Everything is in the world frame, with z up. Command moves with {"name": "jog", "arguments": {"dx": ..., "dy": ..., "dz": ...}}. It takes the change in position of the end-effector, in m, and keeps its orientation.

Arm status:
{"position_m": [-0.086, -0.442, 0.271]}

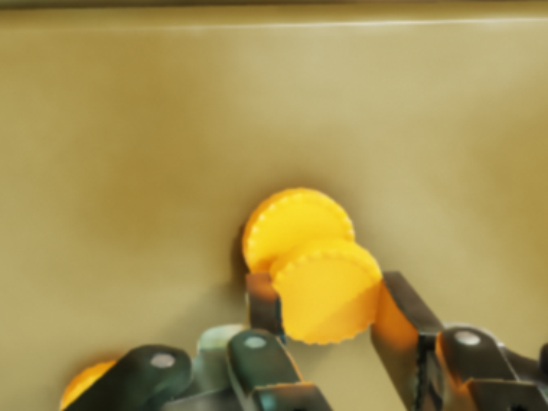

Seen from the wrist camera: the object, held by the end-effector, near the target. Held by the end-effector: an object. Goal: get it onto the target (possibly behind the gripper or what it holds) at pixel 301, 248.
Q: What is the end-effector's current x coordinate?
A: -0.086 m
